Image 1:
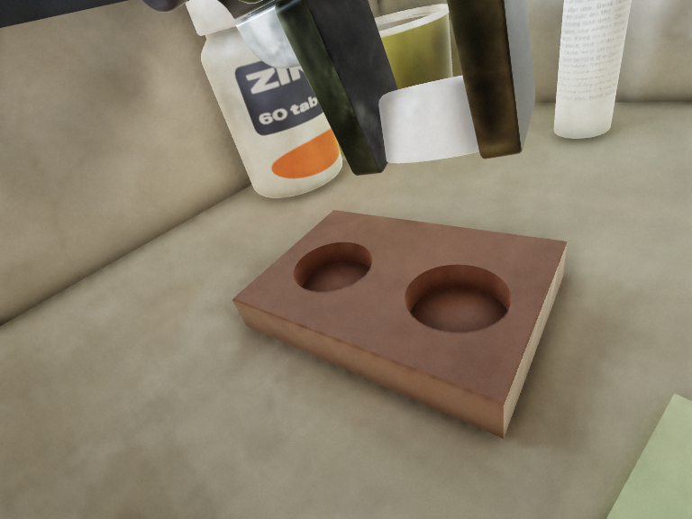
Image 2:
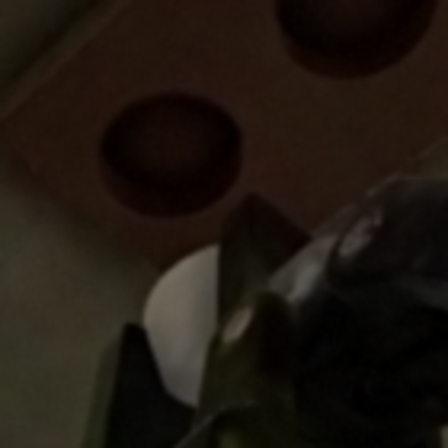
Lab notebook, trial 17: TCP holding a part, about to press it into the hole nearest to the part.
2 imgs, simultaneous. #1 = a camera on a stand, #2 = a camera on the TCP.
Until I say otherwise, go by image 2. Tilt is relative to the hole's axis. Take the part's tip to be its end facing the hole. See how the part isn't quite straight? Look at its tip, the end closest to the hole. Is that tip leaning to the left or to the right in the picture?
Left

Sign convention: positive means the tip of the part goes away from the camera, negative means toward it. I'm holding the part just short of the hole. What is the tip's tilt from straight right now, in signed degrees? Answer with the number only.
-6

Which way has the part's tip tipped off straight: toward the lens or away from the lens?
Toward the lens, by 6°.

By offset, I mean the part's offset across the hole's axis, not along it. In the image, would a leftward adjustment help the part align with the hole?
Yes

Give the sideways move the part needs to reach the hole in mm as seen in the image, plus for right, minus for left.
-7.5 mm

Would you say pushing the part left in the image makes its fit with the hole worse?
No

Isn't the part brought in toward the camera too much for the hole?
No
